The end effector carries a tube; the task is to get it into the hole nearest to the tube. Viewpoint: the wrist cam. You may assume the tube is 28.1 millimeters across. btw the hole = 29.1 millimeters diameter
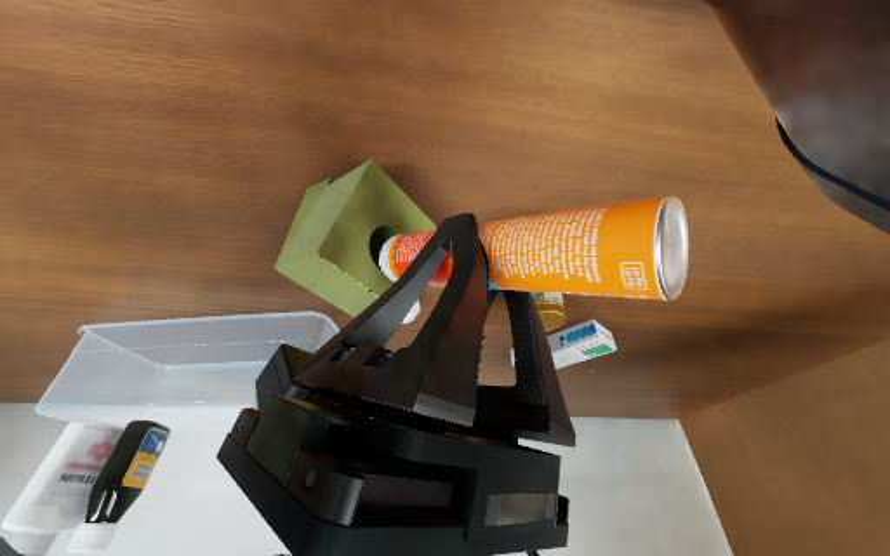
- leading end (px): (400, 259)
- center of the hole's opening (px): (389, 249)
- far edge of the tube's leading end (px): (419, 254)
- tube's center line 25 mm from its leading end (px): (427, 258)
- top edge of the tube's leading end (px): (395, 234)
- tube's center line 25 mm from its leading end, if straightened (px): (432, 251)
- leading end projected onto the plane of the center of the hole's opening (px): (392, 261)

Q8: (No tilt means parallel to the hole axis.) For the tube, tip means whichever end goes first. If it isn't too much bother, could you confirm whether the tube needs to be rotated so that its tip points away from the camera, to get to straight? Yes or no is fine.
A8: No

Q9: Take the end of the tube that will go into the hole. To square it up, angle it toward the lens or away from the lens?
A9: Toward the lens

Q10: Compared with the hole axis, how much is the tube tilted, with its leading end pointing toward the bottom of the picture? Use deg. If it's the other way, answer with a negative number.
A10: -6.0

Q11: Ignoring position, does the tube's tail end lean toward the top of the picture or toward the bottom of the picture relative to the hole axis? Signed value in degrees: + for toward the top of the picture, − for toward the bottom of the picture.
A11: -6.0

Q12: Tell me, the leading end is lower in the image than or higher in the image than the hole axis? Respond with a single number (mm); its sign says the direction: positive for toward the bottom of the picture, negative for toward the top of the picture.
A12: 7
